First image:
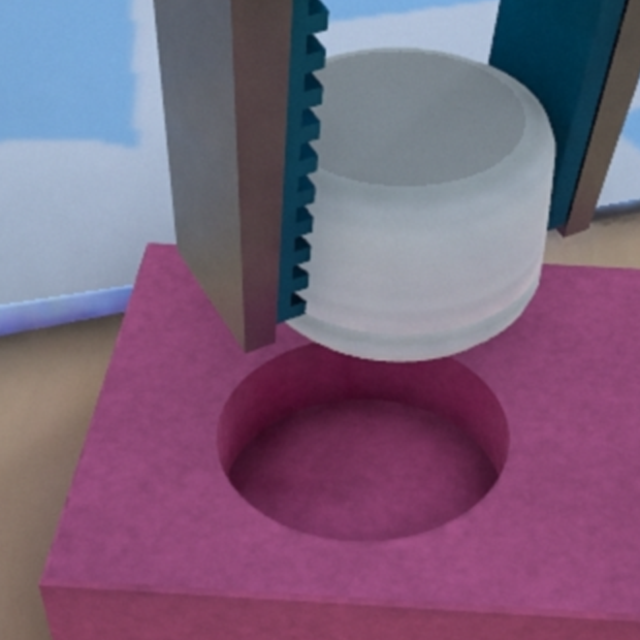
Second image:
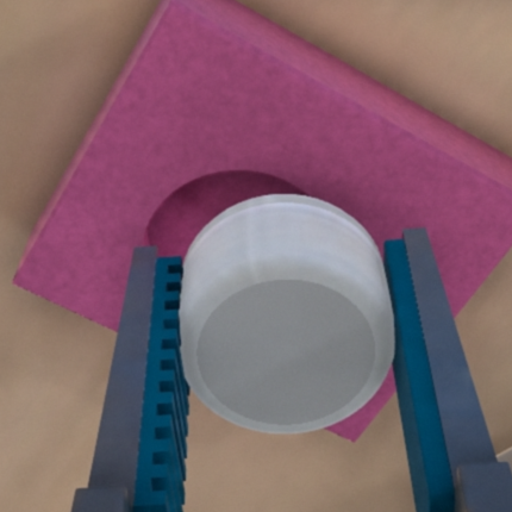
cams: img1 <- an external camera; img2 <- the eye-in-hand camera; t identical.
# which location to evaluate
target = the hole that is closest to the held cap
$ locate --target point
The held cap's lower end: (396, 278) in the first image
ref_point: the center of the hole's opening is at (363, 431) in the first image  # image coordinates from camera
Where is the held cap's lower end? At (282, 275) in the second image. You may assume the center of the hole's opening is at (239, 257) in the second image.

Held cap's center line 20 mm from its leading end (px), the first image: (401, 129)
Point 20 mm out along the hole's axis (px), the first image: (363, 300)
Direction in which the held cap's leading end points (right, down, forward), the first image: [-0.02, 0.70, 0.71]
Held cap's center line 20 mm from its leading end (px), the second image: (285, 347)
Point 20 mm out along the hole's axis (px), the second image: (237, 320)
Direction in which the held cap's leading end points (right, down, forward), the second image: [-0.01, -0.48, 0.88]
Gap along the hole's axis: 16 mm
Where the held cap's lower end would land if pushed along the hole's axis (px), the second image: (280, 227)
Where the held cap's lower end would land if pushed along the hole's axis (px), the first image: (394, 382)

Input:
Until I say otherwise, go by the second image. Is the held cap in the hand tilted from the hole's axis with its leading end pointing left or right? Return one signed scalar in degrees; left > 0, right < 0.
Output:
0

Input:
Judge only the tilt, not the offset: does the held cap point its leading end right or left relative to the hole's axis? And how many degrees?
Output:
0°

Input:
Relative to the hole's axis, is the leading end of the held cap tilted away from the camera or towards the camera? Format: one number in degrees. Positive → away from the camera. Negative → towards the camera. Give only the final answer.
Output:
-1

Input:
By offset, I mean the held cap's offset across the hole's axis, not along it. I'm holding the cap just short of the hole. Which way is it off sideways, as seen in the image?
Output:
Right.

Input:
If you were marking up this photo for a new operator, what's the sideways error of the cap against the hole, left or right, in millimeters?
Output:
Right, 7 mm

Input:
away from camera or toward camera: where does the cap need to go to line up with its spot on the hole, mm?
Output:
away from camera, 6 mm

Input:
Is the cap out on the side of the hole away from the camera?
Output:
No
